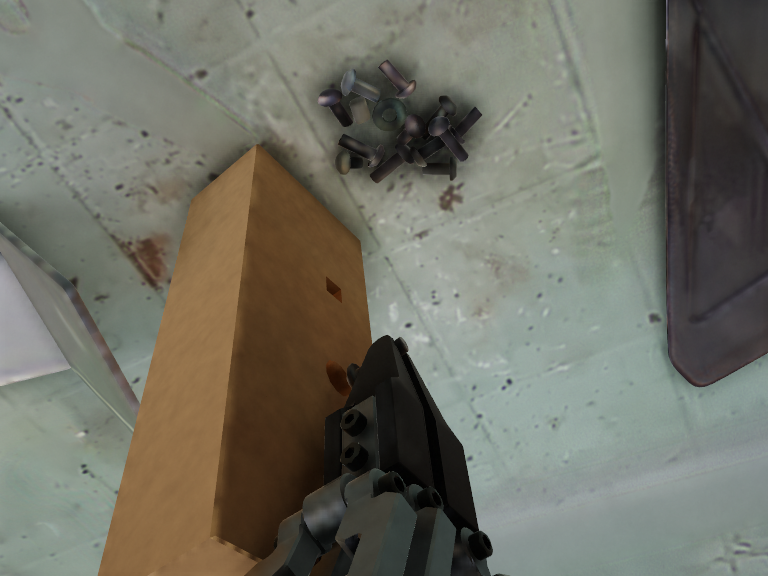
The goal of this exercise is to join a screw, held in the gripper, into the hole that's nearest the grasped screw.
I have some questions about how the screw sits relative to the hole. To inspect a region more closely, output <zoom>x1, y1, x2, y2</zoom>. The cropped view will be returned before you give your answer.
<zoom>290, 330, 430, 470</zoom>
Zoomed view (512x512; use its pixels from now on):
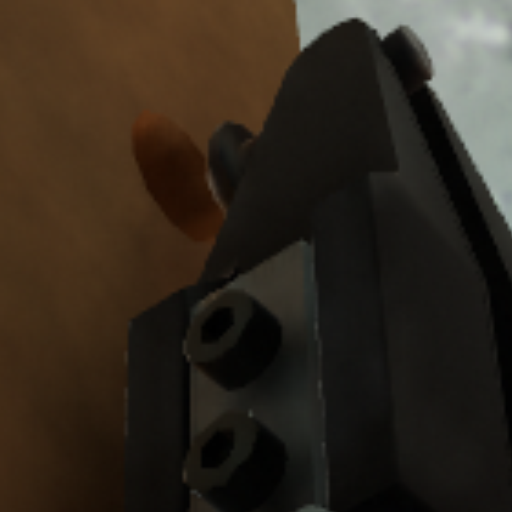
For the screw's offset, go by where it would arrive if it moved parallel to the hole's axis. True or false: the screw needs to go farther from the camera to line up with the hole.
True
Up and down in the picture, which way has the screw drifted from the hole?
Down
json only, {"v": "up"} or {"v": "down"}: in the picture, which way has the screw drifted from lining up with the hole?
{"v": "down"}
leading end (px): (229,191)
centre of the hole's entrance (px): (179,176)
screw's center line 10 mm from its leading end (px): (328,127)
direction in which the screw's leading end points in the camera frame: [-0.78, 0.53, 0.33]
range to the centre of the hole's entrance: 20.4 cm
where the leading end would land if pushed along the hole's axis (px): (180,222)
